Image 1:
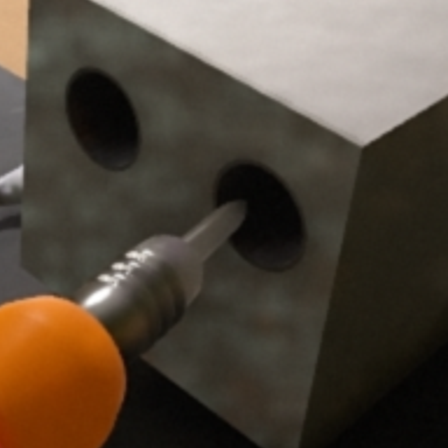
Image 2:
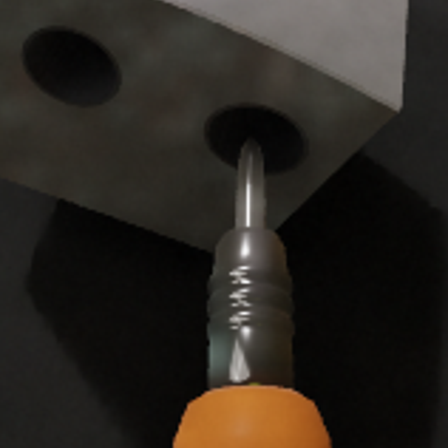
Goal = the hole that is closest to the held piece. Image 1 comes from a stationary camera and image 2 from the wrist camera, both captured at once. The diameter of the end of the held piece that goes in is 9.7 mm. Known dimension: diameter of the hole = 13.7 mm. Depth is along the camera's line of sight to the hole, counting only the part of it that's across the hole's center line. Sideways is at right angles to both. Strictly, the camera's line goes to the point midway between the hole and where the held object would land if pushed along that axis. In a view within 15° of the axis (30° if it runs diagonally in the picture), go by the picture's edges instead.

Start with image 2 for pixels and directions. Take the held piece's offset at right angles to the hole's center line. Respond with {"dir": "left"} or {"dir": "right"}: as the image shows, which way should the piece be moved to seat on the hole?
{"dir": "right"}
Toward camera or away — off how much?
2.2 mm toward the camera.
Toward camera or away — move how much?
2.2 mm away from the camera.
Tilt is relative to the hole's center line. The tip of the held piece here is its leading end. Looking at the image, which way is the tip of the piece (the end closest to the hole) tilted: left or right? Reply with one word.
left
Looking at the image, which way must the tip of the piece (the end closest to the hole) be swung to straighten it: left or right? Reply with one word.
right
